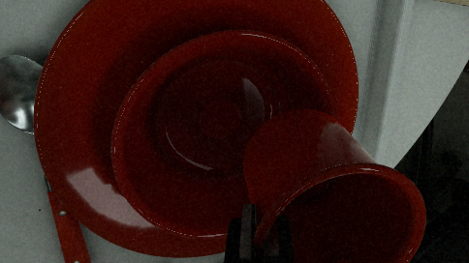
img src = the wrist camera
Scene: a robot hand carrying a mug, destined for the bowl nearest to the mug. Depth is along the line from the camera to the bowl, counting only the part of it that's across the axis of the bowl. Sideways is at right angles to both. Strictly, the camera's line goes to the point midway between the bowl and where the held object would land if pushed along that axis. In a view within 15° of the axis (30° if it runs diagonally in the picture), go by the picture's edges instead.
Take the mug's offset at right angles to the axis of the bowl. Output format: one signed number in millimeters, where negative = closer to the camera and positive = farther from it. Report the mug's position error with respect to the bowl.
26.6
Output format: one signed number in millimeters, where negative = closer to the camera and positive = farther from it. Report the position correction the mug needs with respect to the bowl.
-26.6
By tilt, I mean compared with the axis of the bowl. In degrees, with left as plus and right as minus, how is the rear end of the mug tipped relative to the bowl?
+9°
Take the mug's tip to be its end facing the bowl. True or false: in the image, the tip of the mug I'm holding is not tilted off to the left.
True
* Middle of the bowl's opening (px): [237, 145]
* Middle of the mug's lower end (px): [297, 158]
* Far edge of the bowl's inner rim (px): [288, 204]
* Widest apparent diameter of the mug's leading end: 109 px
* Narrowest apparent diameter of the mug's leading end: 90 px
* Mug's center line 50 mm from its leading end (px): [321, 203]
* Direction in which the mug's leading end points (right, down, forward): [-0.21, -0.37, 0.90]
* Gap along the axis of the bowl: 21.6 mm
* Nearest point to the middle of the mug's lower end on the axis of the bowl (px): [247, 160]
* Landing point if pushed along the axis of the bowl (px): [284, 144]
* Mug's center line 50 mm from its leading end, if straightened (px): [336, 199]
